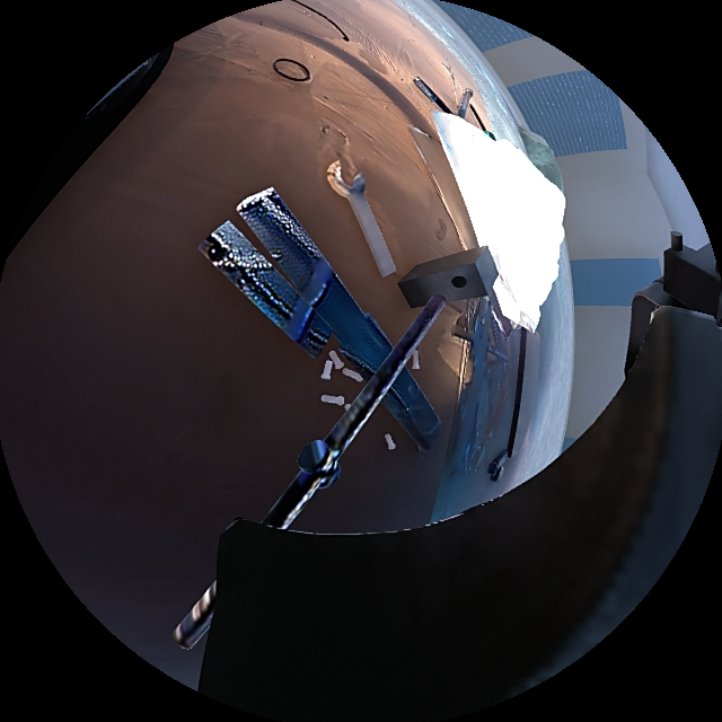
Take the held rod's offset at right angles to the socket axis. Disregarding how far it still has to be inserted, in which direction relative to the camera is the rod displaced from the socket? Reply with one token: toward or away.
away

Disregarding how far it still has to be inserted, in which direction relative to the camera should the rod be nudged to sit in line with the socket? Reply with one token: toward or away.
toward

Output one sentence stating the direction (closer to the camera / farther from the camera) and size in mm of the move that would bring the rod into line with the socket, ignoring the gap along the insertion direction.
Move it 3.2 mm closer to the camera.

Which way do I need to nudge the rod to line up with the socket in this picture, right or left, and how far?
Right, 3.4 mm

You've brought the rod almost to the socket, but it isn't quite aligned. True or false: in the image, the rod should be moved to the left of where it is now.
False

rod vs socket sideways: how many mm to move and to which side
3.4 mm, right

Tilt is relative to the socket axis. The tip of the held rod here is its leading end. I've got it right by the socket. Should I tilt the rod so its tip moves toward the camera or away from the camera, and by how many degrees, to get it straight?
Tip toward the camera, 3.0°

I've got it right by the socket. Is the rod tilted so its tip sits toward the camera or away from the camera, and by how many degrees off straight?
Tip away from the camera, 3.0°

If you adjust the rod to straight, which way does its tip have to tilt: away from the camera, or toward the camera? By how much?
Toward the camera, 3.0 degrees

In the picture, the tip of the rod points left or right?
left
